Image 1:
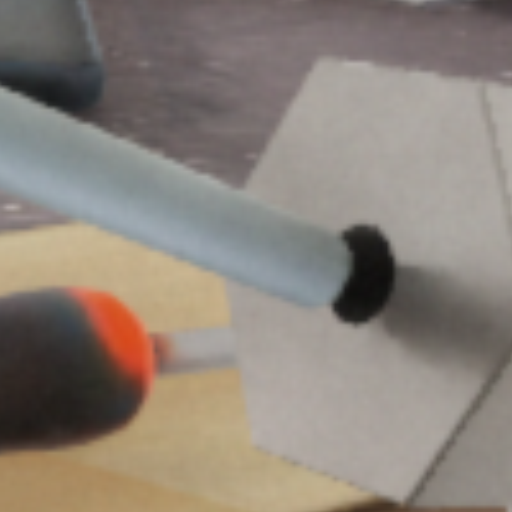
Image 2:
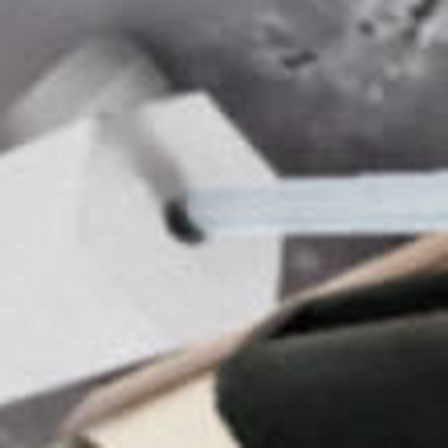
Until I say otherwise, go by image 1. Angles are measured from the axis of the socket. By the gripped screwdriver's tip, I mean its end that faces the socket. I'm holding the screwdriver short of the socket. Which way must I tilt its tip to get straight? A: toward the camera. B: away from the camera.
B

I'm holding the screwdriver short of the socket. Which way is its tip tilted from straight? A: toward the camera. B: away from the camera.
A

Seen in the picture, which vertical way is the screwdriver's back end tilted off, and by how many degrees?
Up, 14°

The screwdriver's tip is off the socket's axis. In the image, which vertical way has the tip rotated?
Down

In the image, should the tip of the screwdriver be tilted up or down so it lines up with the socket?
up
